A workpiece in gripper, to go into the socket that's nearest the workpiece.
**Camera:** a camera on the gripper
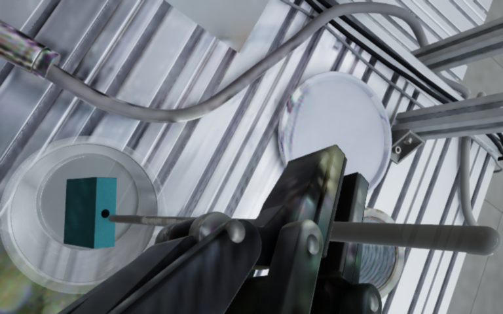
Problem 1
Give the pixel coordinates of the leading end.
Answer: (111,218)
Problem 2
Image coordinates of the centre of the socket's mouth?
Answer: (105,213)
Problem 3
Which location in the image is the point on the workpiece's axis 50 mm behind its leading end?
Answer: (135,219)
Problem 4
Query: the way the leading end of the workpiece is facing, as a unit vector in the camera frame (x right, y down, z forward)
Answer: [-0.59, 0.11, 0.80]
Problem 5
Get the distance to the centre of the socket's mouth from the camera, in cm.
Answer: 29.1 cm
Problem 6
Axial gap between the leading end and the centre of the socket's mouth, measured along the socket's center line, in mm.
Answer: 1.3 mm
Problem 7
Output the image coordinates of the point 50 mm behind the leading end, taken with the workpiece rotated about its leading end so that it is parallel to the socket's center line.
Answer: (151,220)
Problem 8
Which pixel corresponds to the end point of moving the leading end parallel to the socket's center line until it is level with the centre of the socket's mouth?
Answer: (110,218)
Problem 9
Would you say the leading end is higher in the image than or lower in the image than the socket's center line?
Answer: Lower
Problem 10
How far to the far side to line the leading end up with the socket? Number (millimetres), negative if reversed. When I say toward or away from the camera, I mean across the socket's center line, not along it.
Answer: -4.4
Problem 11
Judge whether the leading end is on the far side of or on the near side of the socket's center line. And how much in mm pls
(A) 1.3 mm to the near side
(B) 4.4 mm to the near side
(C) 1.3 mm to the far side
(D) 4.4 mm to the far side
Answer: D
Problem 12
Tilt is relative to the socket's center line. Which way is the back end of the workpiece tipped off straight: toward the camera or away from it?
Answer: The back end is tipped toward the camera.
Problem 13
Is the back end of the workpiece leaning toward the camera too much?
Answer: Yes
